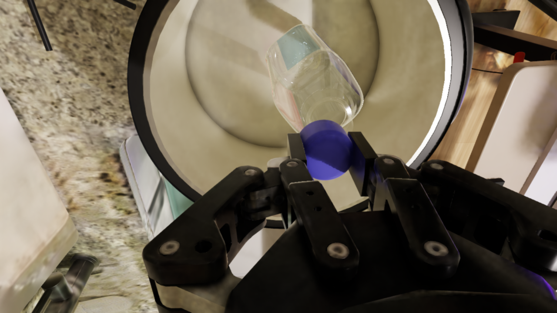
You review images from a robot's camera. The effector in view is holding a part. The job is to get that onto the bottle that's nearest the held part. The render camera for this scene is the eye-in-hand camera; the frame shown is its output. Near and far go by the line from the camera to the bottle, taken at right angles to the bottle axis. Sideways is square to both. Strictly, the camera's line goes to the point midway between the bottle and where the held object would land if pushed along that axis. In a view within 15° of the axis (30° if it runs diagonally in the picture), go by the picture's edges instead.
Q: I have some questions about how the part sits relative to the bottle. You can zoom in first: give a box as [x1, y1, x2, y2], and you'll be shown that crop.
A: [250, 70, 380, 200]
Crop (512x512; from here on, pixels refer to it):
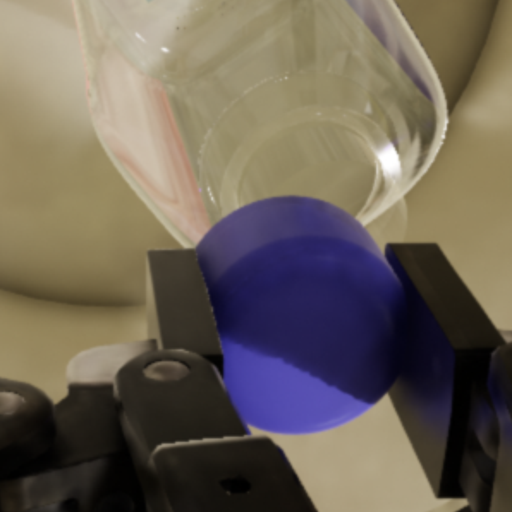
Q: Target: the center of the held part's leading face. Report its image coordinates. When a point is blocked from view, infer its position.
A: (282, 292)
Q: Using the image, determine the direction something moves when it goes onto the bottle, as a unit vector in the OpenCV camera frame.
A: [-0.09, -0.56, 0.83]
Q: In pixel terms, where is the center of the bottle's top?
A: (330, 230)
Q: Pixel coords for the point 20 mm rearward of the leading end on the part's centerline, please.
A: (308, 350)
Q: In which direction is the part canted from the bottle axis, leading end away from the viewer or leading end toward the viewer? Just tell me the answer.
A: away
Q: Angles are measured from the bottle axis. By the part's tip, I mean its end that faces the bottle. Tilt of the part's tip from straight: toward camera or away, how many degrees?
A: Away, 8°
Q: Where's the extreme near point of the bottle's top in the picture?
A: (303, 168)
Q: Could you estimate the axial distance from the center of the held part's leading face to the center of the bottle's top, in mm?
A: 16 mm
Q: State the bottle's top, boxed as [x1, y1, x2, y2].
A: [253, 159, 408, 296]
